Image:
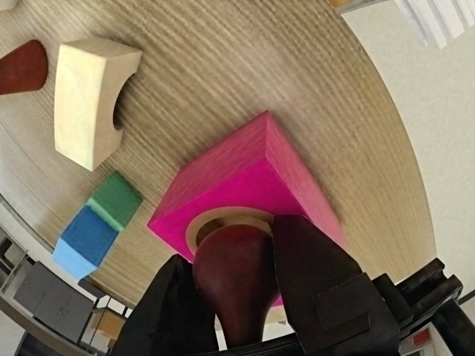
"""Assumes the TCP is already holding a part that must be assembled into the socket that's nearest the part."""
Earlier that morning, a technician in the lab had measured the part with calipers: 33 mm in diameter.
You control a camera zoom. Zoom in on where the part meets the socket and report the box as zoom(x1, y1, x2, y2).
zoom(140, 136, 360, 356)
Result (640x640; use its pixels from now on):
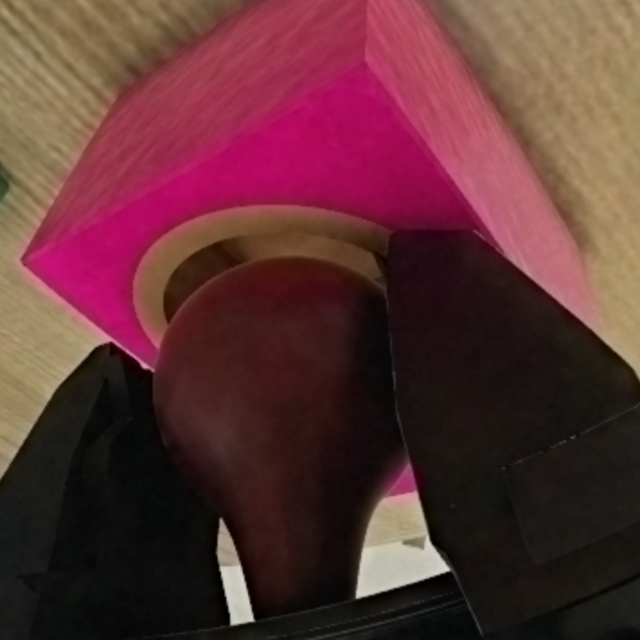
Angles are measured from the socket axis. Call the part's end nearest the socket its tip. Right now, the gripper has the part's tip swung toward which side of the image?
Left
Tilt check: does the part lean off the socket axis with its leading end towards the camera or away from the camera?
Away
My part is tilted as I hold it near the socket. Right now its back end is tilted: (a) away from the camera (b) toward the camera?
b
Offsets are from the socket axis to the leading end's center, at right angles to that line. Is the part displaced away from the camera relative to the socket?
No
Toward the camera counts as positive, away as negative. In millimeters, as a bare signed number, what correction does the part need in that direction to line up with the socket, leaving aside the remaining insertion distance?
-3.2
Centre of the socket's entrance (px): (296, 329)
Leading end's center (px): (288, 339)
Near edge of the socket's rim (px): (311, 234)
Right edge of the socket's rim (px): (429, 346)
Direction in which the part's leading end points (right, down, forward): [-0.03, -0.41, 0.91]
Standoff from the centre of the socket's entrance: 4.2 mm
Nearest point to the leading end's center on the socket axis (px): (292, 353)
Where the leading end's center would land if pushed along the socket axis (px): (292, 314)
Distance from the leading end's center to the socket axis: 3.3 mm
